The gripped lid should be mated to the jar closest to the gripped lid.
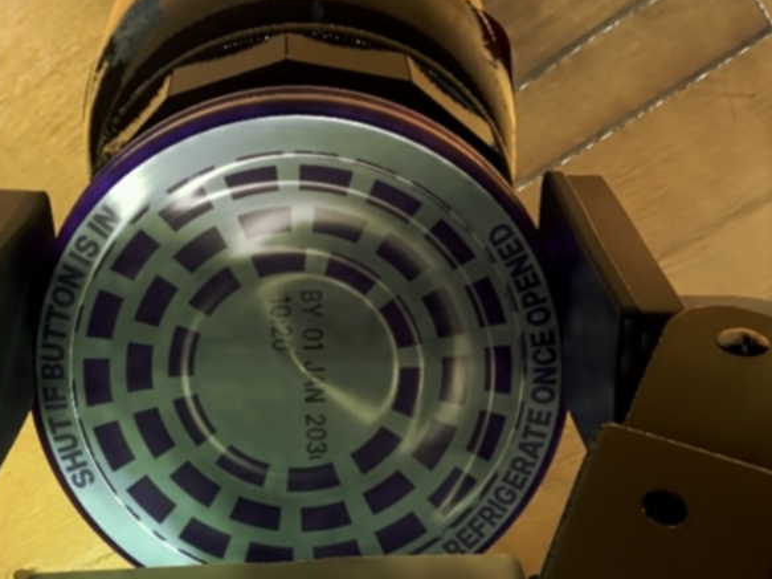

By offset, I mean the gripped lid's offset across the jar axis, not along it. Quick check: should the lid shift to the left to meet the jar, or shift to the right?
It should shift to the right.

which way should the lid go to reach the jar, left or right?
right

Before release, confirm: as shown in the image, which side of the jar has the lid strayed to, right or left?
Left

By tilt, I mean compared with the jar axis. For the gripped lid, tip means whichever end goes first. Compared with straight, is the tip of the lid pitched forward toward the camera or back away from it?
The tip is pitched back away from the camera.

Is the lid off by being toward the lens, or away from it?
Away from the lens, 3.8 mm.
